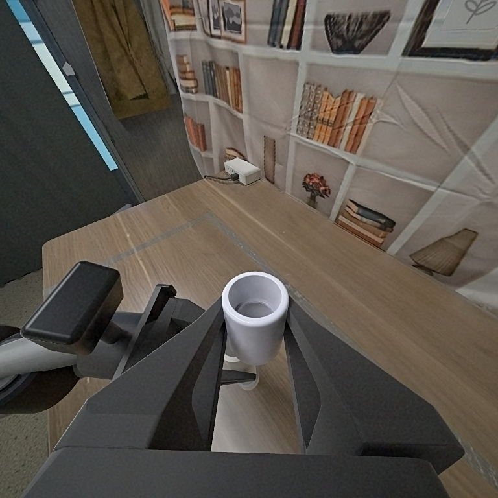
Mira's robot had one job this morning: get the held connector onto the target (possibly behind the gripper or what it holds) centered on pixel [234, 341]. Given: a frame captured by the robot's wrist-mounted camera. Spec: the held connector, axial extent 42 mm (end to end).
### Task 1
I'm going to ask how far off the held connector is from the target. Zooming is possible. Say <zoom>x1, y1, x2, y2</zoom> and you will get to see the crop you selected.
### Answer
<zoom>190, 270, 320, 400</zoom>
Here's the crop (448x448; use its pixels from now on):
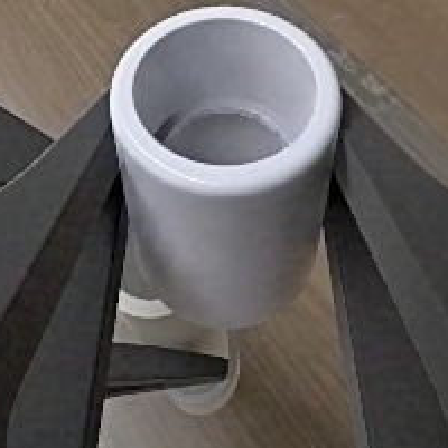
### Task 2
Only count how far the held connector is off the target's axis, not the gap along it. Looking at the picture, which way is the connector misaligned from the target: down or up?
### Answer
Down
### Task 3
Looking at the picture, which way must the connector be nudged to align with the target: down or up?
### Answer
Up
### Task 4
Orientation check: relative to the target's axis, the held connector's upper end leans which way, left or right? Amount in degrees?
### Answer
Right, 2°
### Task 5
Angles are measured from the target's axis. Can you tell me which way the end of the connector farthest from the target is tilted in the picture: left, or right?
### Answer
Right
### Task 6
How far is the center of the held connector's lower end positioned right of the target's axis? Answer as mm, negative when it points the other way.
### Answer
15.2
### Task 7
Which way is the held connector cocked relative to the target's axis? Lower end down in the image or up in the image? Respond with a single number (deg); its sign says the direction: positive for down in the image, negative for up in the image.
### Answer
12
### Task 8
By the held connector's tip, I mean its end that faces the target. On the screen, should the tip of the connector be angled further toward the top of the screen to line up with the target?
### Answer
Yes
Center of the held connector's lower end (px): [225, 231]
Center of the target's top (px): [153, 245]
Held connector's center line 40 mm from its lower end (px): [225, 92]
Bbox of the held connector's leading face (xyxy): [134, 151, 317, 331]
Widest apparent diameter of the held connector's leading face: 184 px
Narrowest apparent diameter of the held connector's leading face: 179 px
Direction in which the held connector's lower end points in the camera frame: [0.02, 0.79, 0.61]
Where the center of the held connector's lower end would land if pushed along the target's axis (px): [227, 255]
